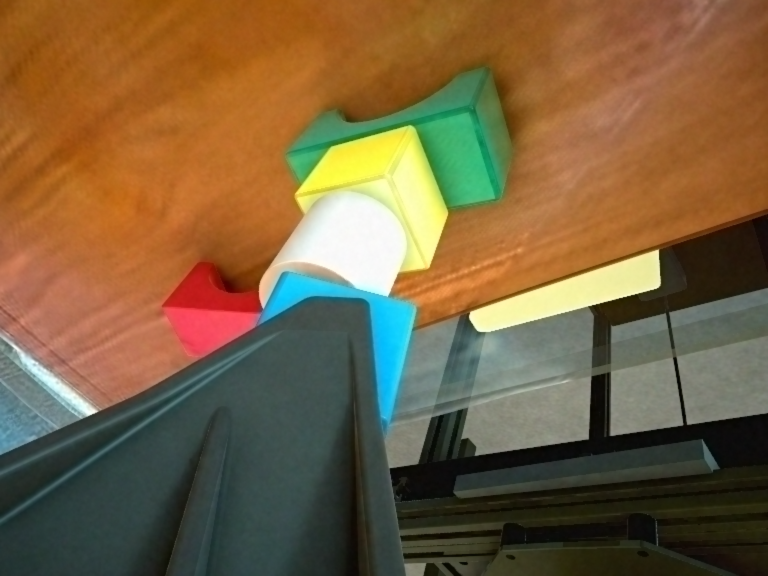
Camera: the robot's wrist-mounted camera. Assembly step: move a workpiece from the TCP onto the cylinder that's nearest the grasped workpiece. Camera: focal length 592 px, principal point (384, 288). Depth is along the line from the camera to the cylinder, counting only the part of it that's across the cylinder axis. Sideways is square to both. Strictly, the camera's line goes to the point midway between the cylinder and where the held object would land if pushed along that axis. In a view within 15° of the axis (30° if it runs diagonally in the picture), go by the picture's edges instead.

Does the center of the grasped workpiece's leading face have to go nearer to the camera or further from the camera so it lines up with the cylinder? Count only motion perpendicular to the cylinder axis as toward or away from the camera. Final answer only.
further
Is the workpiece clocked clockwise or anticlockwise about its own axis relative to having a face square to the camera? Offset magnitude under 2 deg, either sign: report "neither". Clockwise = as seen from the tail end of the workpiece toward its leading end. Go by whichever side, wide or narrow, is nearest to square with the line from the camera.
anticlockwise
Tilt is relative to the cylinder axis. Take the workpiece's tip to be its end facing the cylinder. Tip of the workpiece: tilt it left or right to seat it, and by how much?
Right by 5°
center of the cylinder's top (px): (314, 310)
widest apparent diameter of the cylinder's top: 124 px
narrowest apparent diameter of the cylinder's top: 81 px
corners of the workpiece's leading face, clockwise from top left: (281, 268), (418, 302), (395, 387), (278, 357)
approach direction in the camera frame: [0.28, -0.64, 0.72]
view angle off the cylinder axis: 49 deg
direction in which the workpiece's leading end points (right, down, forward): [0.20, -0.66, 0.72]
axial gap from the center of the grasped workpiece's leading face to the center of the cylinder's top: 5 mm
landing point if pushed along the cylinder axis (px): (350, 315)
